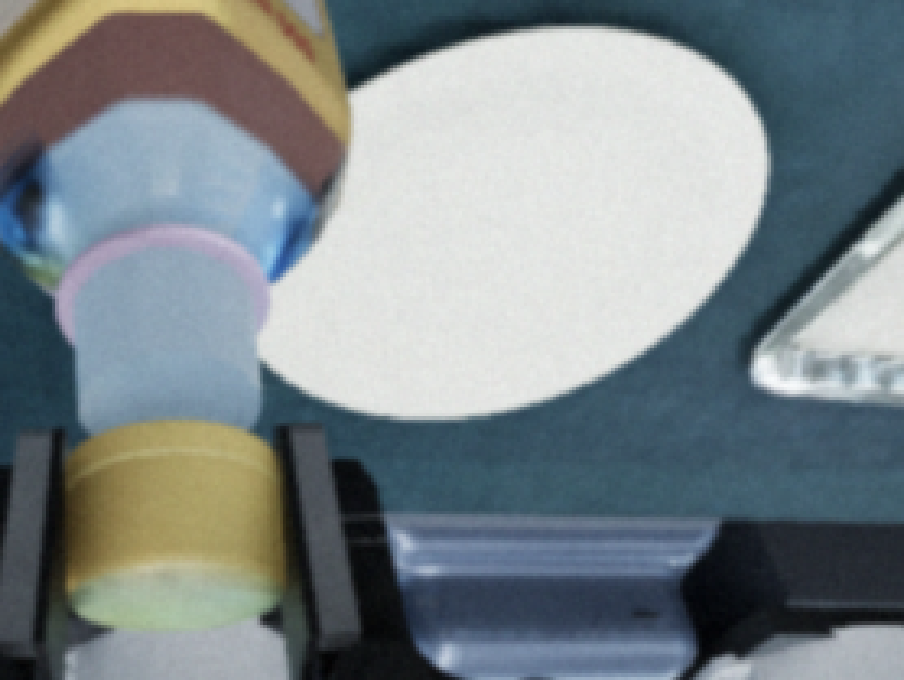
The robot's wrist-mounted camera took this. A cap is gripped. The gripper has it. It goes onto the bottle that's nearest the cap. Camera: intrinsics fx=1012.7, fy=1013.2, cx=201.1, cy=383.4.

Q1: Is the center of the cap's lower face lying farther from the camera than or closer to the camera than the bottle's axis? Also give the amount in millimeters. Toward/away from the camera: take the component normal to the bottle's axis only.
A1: 9.2 mm farther
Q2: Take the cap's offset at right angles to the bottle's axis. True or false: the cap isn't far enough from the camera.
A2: False
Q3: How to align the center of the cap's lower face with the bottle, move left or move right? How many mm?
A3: 0.3 mm right
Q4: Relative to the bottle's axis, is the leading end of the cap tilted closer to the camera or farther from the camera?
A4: closer
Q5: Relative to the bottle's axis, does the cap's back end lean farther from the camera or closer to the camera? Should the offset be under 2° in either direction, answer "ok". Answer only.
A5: farther
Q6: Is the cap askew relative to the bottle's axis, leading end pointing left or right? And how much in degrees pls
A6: 1° right
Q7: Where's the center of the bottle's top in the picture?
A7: [170, 409]
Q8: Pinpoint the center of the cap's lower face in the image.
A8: [171, 467]
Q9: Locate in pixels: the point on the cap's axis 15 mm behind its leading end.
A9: [174, 562]
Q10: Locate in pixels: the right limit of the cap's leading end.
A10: [276, 463]
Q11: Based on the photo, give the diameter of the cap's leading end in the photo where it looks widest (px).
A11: 211
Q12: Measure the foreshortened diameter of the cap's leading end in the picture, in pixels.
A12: 91
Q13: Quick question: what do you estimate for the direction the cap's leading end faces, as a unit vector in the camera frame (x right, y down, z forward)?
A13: [-0.05, -0.87, 0.50]
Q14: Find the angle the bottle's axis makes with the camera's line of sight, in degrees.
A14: 54
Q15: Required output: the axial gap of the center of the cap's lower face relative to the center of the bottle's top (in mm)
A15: 4.2
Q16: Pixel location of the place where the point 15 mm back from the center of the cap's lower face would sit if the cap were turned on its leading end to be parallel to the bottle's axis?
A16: [175, 556]
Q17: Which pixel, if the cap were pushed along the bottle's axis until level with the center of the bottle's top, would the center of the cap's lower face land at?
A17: [169, 444]
